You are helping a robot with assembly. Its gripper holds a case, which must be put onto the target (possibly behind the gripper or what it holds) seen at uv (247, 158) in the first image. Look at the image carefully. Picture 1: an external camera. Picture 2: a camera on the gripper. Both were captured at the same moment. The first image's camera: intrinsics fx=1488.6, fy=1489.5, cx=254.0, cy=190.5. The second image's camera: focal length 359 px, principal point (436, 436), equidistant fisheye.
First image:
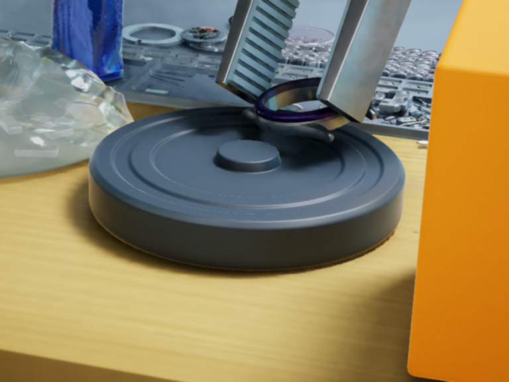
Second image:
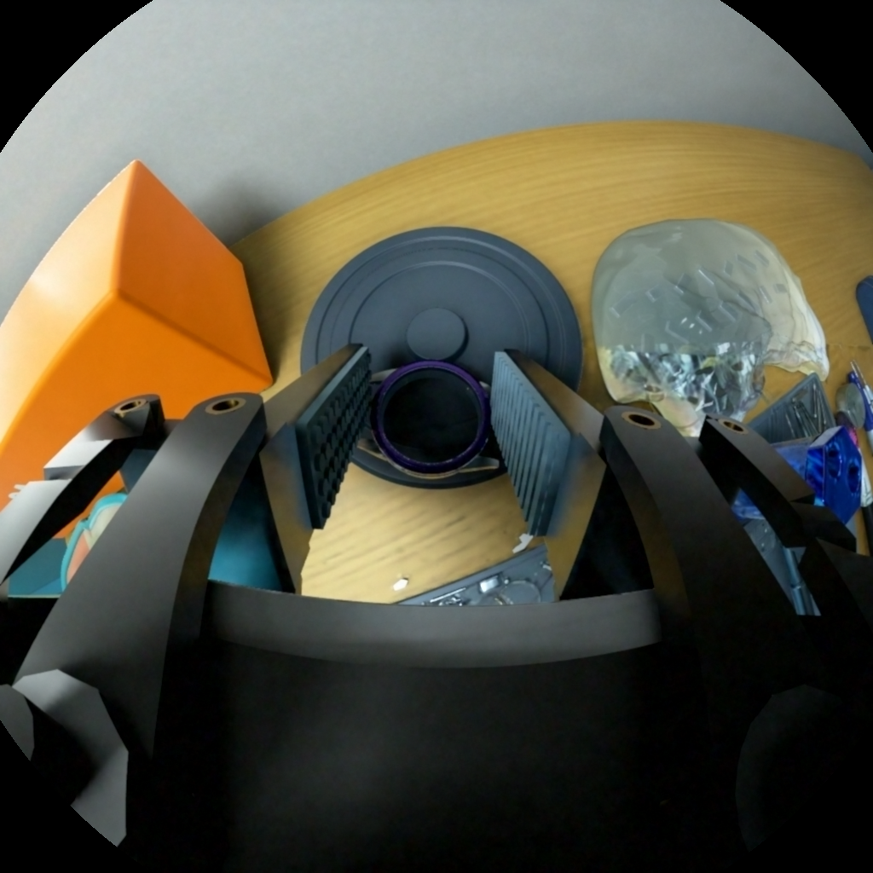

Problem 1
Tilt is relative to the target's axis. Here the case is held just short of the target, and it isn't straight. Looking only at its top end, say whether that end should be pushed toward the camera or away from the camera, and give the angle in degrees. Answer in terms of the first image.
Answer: Away from the camera, 1.9°

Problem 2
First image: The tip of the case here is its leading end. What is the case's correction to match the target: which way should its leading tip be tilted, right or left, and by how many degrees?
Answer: Left, 10.3 degrees

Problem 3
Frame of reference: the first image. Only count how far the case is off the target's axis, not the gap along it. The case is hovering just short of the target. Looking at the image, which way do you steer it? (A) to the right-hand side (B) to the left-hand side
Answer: B

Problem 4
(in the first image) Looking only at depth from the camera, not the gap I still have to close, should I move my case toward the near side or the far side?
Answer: Toward the near side.

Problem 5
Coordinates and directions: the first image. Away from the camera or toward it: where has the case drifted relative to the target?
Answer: Away from it

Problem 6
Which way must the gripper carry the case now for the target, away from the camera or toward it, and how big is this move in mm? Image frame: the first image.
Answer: Toward the camera, 26.7 mm.
